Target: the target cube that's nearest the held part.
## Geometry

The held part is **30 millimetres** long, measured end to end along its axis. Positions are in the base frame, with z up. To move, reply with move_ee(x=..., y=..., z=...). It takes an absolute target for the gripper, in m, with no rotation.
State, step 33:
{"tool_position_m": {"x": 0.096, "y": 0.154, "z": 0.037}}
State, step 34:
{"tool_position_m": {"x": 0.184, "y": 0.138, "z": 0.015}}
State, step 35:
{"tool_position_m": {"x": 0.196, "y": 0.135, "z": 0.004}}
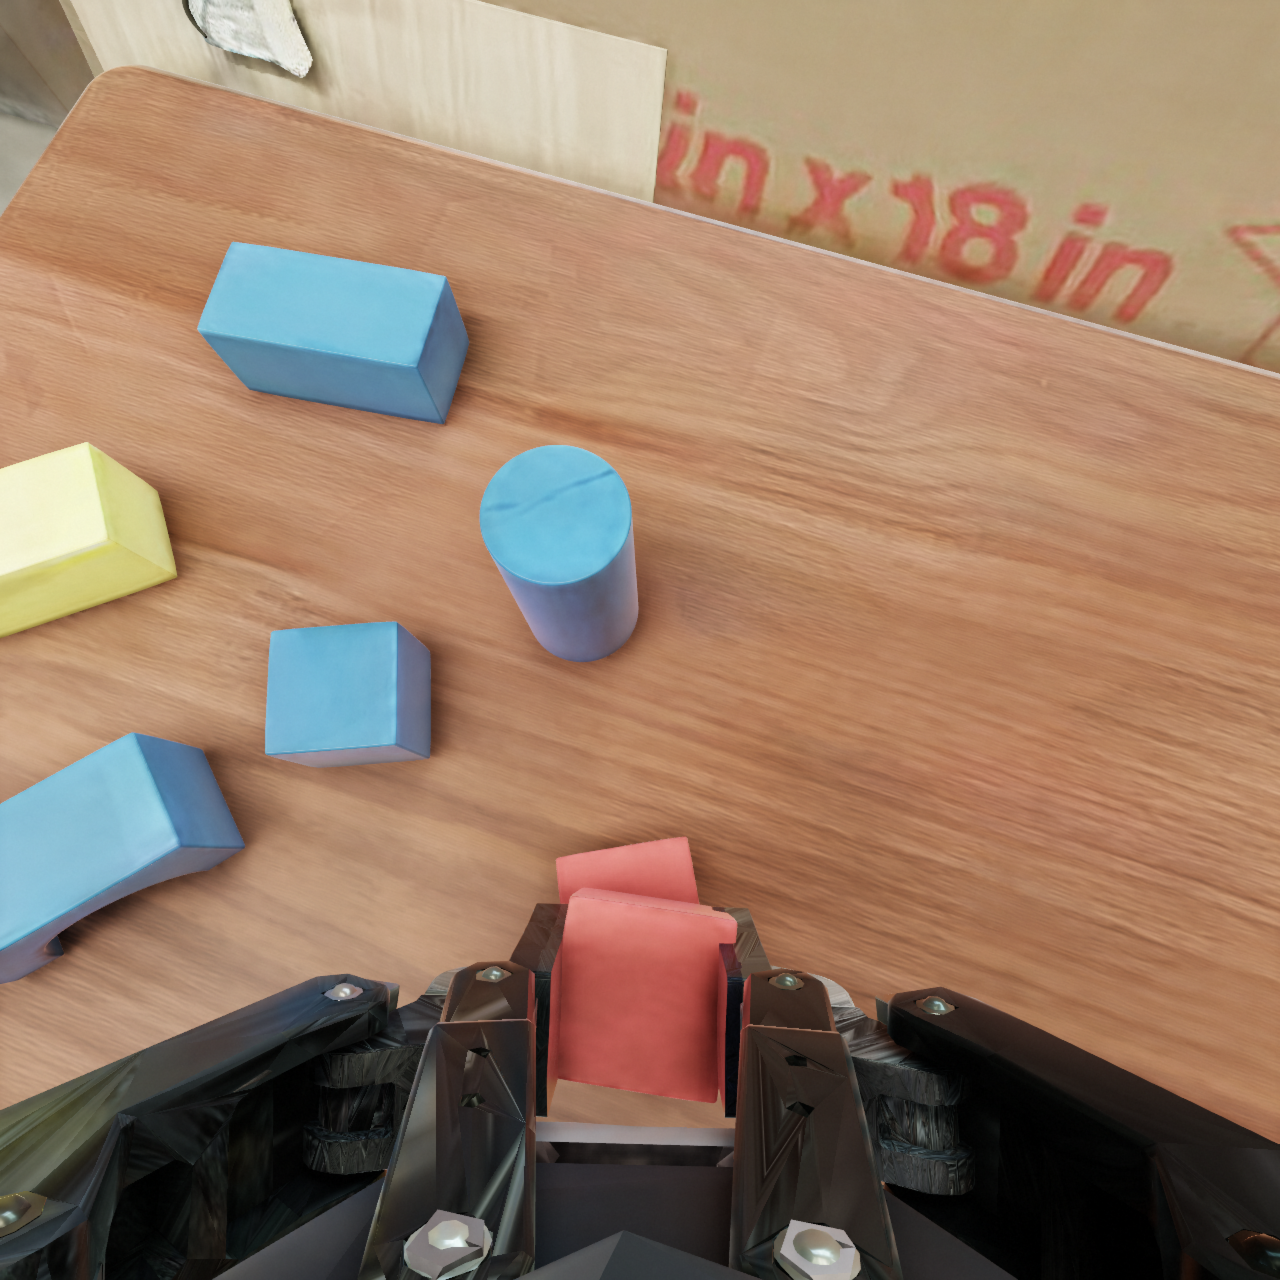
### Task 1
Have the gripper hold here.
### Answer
move_ee(x=0.196, y=0.135, z=0.004)
